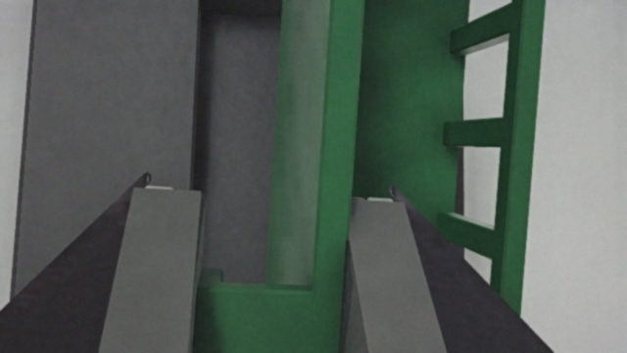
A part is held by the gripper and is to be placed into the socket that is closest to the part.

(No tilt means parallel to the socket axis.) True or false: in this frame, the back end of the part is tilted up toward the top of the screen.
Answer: False
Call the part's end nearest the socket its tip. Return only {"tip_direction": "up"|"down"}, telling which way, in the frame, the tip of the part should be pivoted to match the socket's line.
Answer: {"tip_direction": "down"}
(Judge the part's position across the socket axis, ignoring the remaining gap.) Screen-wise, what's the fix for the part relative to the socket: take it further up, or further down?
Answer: Take it further down on the screen.
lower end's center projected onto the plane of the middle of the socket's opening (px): x=341, y=153
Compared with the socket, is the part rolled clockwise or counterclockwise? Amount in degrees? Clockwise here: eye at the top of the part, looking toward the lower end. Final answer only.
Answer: 1° clockwise
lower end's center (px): x=366, y=128
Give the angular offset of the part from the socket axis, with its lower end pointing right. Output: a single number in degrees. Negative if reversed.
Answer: -1
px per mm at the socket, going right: 4.9
